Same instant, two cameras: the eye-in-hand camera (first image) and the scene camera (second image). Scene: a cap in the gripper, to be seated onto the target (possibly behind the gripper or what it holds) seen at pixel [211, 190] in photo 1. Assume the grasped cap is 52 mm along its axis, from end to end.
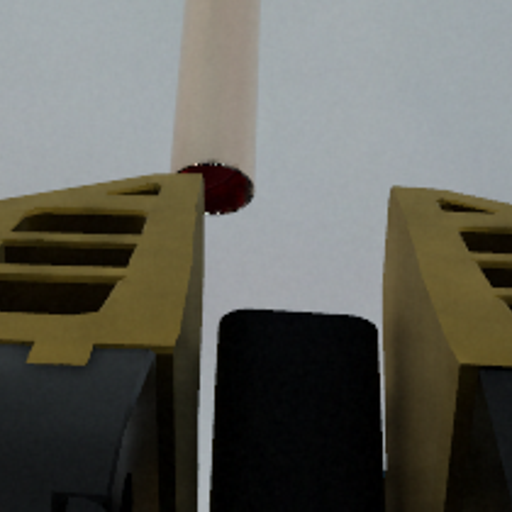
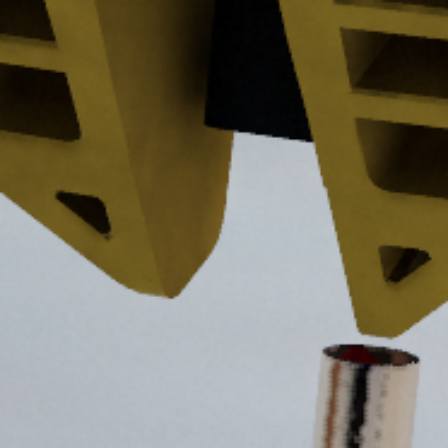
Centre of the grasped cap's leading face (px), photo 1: (294,354)
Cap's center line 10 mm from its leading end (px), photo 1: (294,450)
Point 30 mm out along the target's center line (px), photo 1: (196,448)
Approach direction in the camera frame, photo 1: [0.10, -0.73, 0.67]
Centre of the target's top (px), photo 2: (371,354)
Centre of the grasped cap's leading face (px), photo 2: (299,128)
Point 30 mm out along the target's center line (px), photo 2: (403,31)
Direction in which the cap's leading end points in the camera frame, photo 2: [-0.10, 0.99, 0.12]
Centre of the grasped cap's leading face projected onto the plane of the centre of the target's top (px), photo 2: (278,341)
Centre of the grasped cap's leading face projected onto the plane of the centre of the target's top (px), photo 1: (295,189)
